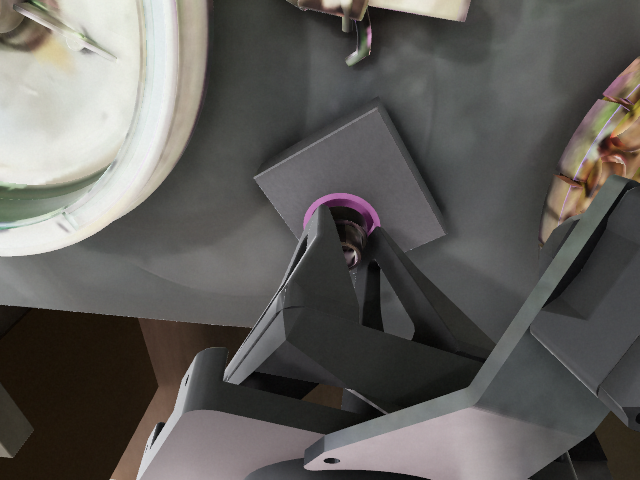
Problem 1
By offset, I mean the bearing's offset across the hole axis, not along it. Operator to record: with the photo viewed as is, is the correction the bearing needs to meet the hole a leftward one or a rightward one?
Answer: Rightward
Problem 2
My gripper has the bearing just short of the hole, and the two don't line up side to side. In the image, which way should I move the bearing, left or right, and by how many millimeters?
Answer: Right, 1.3 mm
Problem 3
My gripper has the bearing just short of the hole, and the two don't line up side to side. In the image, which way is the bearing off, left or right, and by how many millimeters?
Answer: Left, 1.3 mm
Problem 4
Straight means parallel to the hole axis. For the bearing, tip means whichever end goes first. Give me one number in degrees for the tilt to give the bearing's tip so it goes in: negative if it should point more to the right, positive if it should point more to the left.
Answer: -7°
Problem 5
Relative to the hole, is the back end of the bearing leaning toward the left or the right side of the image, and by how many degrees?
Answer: Toward the right side, 7 degrees
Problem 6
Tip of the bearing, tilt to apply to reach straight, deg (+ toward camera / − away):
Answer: -11°
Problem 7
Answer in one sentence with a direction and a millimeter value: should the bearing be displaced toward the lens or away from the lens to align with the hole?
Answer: It should be displaced 3.9 mm away from the lens.
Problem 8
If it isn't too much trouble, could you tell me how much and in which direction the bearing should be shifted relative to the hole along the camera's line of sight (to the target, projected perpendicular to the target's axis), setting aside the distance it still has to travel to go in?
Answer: 3.9 mm away from the camera
